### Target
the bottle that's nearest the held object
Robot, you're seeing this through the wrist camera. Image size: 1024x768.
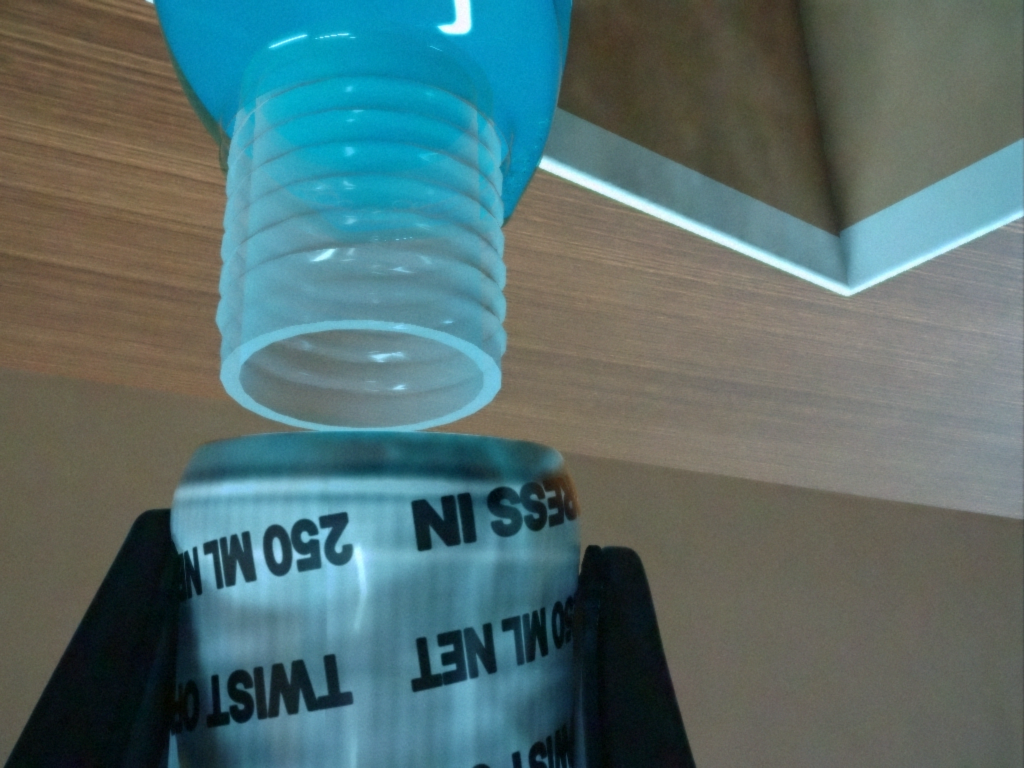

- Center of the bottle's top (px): (362, 382)
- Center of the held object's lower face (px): (380, 450)
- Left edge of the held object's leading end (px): (187, 448)
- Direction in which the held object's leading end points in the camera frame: [0.00, -0.99, 0.16]
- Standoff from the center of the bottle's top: 6 mm
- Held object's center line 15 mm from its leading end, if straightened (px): (379, 630)
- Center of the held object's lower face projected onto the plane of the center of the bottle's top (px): (381, 384)
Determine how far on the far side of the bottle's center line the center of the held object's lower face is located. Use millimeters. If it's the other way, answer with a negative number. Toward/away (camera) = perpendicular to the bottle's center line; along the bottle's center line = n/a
0
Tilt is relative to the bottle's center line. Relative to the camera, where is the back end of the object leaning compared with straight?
Away from the camera
